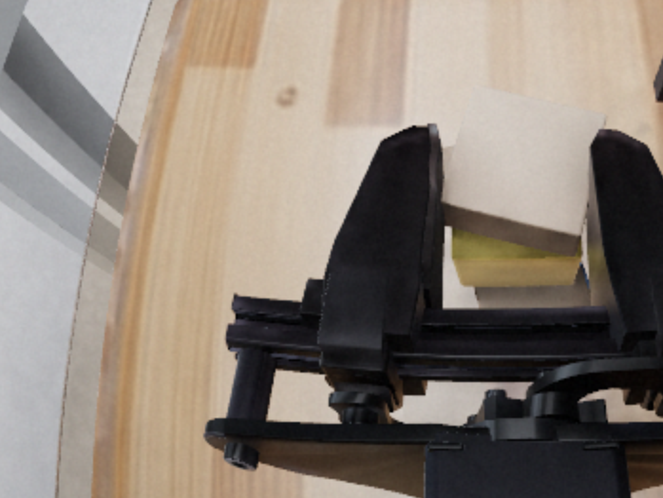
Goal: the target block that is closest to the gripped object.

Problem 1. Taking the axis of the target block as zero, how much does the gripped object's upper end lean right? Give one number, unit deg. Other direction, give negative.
1.1
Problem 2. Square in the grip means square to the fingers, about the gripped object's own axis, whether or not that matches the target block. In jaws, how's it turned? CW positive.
+14.4°
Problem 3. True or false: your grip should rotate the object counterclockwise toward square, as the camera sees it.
True
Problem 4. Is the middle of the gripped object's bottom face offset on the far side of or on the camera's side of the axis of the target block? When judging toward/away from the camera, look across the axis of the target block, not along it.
Far side
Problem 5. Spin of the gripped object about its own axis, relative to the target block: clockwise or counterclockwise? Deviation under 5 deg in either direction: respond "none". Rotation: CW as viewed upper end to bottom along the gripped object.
Clockwise
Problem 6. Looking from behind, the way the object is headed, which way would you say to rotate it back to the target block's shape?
Counterclockwise.
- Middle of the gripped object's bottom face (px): (523, 184)
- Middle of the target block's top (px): (515, 201)
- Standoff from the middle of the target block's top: 5.5 mm
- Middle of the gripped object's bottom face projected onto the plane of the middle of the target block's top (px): (522, 192)
